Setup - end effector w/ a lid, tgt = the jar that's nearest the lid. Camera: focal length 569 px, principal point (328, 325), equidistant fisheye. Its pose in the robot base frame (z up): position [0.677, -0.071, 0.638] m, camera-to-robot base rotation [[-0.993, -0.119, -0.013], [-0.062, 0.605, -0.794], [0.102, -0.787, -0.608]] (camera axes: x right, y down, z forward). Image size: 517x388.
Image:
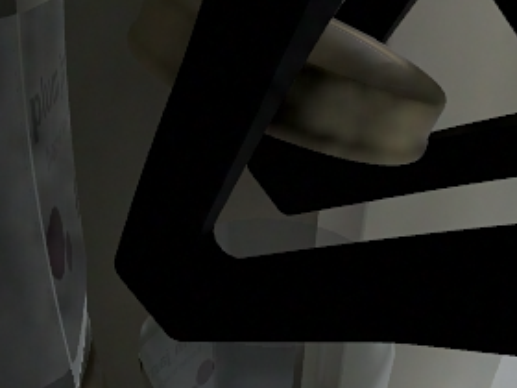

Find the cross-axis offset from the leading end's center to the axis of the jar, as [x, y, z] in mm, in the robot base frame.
[-0.5, 0.2, 0.0]
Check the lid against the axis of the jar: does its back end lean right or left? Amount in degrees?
18° right
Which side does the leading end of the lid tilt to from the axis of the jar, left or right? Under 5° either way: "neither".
left
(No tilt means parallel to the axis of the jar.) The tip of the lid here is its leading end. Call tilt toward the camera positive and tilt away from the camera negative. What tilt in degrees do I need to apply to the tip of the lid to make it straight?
+2°
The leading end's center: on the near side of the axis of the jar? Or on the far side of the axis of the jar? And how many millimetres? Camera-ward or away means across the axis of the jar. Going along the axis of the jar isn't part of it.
0.3 mm to the far side
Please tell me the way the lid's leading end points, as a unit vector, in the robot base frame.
[0.32, 0.00, -0.95]
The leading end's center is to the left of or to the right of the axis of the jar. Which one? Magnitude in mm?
0.4 mm left
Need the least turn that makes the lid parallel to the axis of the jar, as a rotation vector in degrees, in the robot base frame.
[0, 19, 0]
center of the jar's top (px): (270, 271)
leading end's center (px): (280, 82)
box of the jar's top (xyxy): [154, 218, 385, 346]
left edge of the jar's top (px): (155, 266)
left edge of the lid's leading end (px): (131, 31)
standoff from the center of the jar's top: 34.0 mm
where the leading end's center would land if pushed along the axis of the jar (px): (268, 270)
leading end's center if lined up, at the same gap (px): (283, 82)
